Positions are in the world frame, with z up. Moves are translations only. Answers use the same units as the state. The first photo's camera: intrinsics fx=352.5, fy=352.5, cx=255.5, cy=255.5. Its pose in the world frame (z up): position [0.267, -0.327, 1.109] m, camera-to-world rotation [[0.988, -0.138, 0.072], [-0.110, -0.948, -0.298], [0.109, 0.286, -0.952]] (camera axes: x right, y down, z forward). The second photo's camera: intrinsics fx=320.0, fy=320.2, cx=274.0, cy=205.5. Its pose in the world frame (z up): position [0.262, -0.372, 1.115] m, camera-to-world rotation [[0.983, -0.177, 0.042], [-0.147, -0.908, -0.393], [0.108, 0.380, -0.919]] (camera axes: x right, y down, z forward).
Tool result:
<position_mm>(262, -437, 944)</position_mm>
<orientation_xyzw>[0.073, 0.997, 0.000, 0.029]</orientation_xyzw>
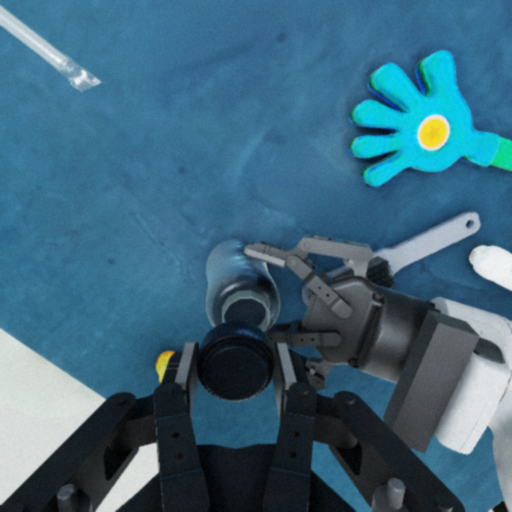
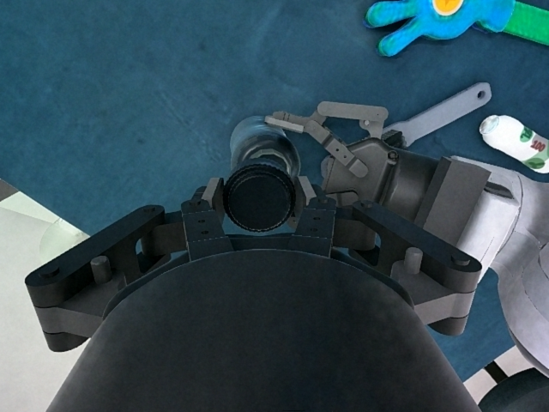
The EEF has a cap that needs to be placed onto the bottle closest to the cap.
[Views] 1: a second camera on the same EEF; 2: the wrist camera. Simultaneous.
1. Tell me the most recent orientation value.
[0.073, 0.997, 0.000, 0.029]

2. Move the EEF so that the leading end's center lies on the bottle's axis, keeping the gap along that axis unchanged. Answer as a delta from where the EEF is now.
(10, -9, 0)
